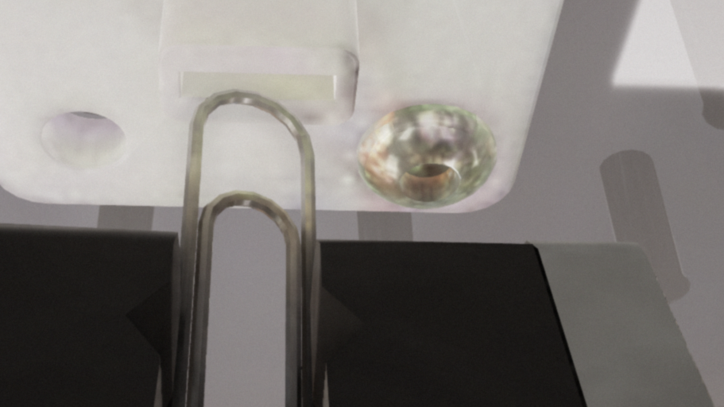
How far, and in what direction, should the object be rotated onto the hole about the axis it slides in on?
21 degrees counterclockwise
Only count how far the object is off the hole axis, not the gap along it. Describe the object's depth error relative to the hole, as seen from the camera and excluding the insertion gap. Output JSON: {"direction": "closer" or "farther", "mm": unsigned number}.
{"direction": "closer", "mm": 2.5}
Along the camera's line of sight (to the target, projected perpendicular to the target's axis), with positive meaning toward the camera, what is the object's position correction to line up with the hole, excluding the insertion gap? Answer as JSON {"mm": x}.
{"mm": -2.5}
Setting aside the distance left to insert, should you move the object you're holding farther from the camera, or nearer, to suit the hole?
Farther
